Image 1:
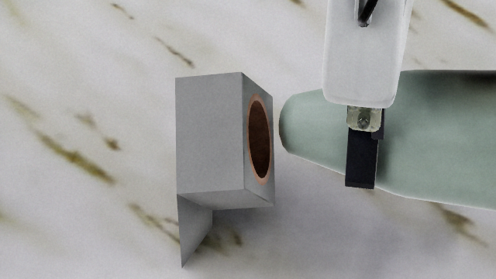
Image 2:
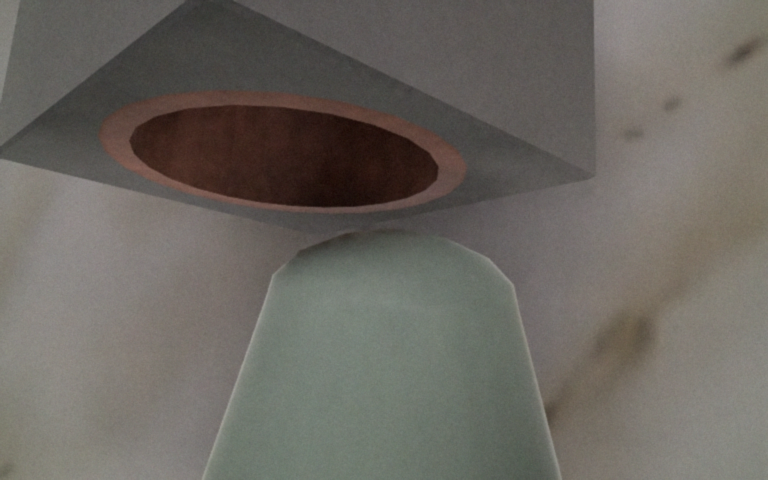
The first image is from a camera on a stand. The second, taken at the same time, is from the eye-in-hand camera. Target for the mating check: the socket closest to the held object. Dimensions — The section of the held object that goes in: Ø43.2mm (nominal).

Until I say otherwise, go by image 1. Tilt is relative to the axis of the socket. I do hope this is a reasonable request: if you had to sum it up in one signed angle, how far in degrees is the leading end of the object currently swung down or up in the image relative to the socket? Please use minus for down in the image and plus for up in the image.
+9°

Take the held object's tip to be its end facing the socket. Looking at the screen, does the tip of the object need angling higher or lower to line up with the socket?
Lower

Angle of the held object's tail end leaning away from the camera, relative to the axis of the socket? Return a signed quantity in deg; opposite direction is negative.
5

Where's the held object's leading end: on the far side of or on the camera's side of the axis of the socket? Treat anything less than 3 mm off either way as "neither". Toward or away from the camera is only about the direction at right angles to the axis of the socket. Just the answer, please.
far side

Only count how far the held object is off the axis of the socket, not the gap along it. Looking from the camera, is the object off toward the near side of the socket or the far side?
Far side
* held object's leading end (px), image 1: x=279, y=122
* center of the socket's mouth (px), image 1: x=259, y=139
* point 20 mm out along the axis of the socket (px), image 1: x=293, y=136
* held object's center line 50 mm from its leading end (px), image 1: x=366, y=129
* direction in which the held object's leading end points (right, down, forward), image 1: [-0.98, -0.08, 0.18]
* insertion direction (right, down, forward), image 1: [-0.96, 0.08, 0.27]
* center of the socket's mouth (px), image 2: x=288, y=167
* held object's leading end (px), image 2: x=397, y=229
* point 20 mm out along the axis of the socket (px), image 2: x=276, y=302
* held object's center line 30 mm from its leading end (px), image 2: x=385, y=439
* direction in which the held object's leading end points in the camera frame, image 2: [0.06, -1.00, 0.04]
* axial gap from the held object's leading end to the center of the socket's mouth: 0.85 cm
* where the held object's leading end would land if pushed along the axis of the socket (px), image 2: x=399, y=173
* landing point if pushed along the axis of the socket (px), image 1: x=264, y=124

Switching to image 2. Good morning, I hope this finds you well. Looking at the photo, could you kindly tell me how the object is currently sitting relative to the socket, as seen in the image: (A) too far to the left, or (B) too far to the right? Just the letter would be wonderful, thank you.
B

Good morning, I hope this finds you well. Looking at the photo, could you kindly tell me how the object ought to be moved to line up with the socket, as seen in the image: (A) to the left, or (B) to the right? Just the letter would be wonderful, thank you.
A
